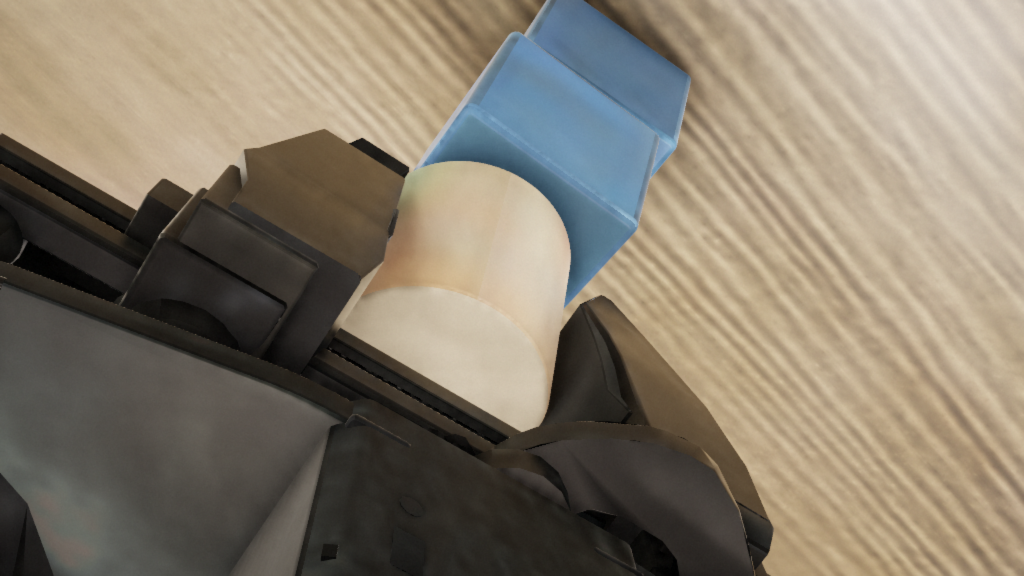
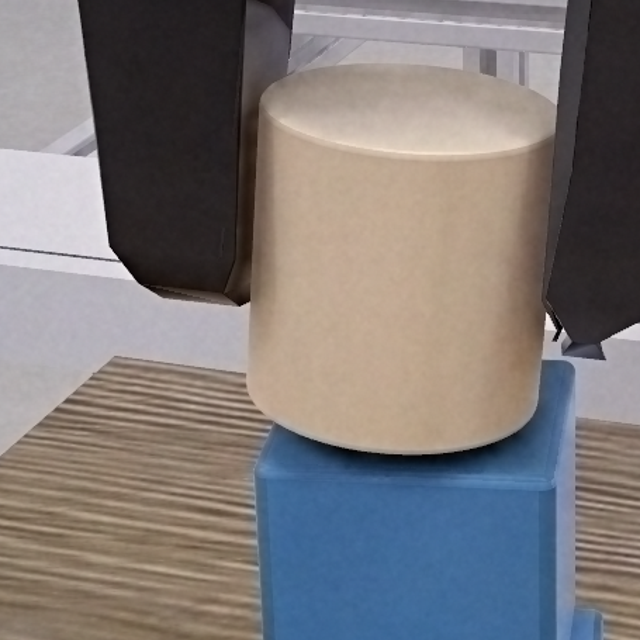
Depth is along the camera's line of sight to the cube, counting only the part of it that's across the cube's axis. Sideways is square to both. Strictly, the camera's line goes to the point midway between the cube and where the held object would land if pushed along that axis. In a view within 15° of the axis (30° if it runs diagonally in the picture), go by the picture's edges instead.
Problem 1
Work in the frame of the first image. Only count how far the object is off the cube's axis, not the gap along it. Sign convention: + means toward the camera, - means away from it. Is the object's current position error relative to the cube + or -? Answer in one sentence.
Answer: The error is -.
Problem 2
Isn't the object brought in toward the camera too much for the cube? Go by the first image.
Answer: No
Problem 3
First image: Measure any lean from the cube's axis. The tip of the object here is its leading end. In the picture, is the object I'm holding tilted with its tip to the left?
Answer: Yes
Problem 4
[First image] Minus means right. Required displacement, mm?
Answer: -2.9 mm
